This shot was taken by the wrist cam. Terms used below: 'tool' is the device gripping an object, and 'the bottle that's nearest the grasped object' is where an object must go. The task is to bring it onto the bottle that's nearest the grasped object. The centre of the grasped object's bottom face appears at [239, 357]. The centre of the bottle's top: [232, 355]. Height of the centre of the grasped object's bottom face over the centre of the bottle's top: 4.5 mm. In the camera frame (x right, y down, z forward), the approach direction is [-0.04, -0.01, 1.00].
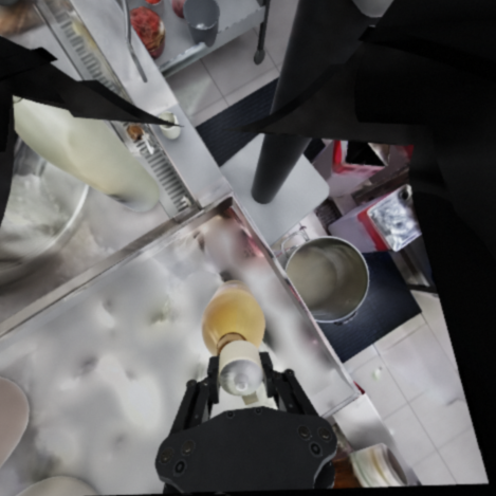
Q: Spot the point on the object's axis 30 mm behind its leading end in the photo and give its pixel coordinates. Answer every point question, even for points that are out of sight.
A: [241, 385]
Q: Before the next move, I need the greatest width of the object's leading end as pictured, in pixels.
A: 40 px
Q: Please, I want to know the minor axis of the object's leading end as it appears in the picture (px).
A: 35 px
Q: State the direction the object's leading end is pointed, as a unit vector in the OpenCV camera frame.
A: [-0.05, -0.21, 0.98]
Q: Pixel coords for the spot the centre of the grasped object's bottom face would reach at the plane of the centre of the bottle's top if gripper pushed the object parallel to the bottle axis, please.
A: [239, 354]
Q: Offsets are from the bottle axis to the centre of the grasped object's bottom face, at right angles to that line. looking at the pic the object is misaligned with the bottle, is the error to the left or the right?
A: to the right
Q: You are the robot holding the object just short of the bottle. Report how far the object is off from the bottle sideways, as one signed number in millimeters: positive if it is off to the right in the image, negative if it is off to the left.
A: +7 mm
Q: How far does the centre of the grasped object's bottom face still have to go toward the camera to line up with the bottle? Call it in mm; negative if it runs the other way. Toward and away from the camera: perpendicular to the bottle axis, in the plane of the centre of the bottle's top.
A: 0
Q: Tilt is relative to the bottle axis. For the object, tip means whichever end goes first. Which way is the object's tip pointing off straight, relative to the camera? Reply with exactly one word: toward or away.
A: toward
